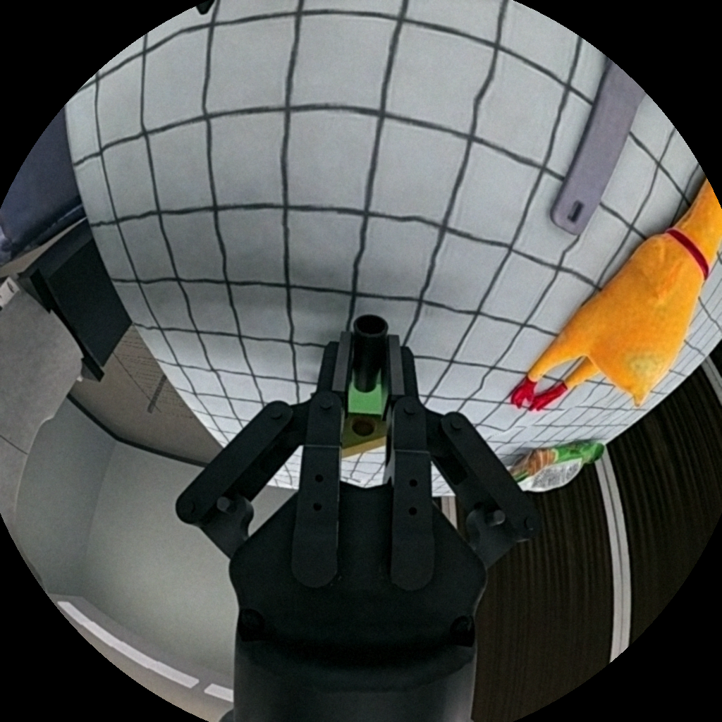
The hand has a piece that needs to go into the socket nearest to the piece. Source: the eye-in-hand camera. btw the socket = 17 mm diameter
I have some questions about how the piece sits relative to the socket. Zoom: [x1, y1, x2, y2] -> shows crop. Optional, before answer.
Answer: [280, 300, 450, 470]
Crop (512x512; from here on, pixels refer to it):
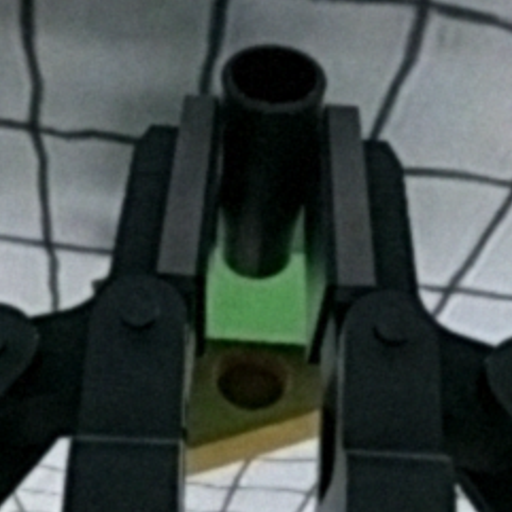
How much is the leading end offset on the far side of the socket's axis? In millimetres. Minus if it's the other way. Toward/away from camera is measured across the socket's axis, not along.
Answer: 3.8
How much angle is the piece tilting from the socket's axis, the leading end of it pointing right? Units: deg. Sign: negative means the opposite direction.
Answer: 1
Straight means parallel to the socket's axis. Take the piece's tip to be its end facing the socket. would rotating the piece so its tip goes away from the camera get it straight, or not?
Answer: yes
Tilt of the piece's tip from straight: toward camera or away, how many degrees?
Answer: Toward, 2°
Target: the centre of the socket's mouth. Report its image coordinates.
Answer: [251, 376]
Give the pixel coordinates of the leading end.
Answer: [256, 251]
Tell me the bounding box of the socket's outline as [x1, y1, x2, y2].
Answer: [215, 344, 288, 409]
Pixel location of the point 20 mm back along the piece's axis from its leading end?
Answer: [263, 180]
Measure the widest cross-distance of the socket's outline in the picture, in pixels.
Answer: 74
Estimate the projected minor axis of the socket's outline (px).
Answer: 65
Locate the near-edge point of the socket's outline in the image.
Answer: [247, 409]
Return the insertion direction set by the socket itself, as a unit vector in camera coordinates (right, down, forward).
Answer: [-0.06, 0.64, 0.77]
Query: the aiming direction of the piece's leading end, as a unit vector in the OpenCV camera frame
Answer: [-0.05, 0.67, 0.74]
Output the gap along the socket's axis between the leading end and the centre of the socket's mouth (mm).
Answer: 45.0
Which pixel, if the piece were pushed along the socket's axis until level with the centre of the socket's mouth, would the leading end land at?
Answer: [242, 360]
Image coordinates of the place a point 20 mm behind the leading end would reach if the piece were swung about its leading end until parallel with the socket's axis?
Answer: [264, 183]
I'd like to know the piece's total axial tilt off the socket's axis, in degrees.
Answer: 2
